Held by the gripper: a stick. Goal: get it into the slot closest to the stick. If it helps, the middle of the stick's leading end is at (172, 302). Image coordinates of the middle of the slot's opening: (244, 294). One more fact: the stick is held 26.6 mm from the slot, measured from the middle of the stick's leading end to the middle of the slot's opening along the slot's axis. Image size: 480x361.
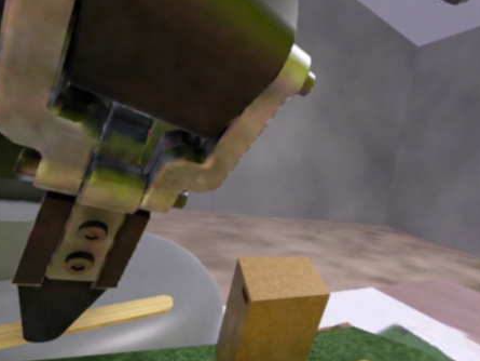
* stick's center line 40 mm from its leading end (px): (20, 332)
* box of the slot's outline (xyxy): [241, 283, 247, 306]
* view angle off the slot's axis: 75.1°
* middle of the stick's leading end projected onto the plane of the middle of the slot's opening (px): (243, 296)
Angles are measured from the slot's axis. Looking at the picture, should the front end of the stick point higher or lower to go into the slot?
lower
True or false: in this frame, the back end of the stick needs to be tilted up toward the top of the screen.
True
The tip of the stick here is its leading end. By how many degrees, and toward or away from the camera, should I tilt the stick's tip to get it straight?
7.8 degrees, away from the camera.
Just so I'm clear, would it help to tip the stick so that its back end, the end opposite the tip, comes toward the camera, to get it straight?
Yes
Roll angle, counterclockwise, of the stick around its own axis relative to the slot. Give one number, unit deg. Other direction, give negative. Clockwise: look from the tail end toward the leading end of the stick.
2.1
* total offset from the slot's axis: 1.9 mm
